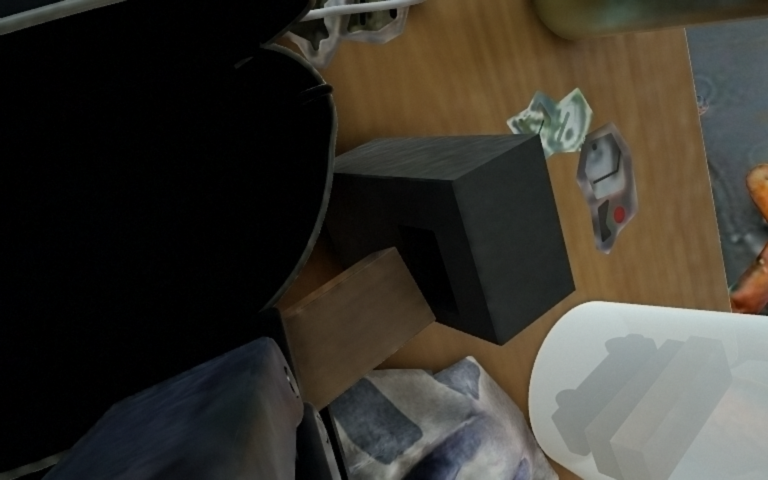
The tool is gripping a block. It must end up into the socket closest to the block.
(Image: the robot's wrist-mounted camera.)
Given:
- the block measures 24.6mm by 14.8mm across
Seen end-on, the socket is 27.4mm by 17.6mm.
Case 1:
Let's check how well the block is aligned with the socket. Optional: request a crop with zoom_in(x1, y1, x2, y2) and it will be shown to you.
zoom_in(260, 120, 560, 420)
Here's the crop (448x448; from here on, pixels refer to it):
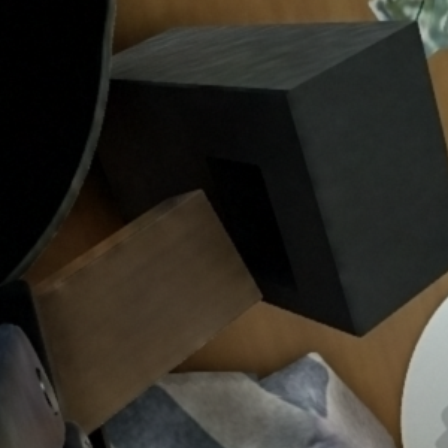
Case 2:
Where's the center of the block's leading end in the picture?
(215, 246)
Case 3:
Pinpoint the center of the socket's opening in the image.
(251, 222)
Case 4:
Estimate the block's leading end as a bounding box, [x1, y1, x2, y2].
[167, 187, 265, 299]
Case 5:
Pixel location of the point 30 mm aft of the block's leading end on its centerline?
(96, 331)
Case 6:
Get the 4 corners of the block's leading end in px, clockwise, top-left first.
(167, 197), (202, 187), (265, 297), (226, 299)
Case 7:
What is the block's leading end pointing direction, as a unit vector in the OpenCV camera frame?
[0.74, -0.48, 0.47]
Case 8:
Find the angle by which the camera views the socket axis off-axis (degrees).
61°
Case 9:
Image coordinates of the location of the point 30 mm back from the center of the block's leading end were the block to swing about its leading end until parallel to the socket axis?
(90, 324)
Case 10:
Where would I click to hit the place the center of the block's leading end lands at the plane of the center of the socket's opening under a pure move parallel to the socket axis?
(241, 229)
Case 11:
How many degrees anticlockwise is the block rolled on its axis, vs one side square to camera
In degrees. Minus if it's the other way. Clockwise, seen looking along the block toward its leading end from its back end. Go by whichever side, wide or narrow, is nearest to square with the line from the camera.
-13
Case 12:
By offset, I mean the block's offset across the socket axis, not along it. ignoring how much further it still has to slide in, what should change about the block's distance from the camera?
make it closer
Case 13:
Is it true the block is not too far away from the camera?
No
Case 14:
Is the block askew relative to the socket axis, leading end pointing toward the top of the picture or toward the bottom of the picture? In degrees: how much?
up, 3°
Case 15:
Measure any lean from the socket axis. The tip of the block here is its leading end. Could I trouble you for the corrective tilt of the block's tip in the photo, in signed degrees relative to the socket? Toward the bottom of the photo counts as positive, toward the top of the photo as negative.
+3°
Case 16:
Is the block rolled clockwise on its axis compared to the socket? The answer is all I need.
no
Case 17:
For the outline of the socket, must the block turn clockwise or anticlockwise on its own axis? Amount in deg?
clockwise, 16°
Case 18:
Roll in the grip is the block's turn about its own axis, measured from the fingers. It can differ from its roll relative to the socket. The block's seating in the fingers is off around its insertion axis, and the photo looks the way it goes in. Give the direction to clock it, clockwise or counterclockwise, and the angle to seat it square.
clockwise, 27°
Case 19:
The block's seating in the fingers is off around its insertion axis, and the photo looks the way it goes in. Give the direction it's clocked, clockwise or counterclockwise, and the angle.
counterclockwise, 27°
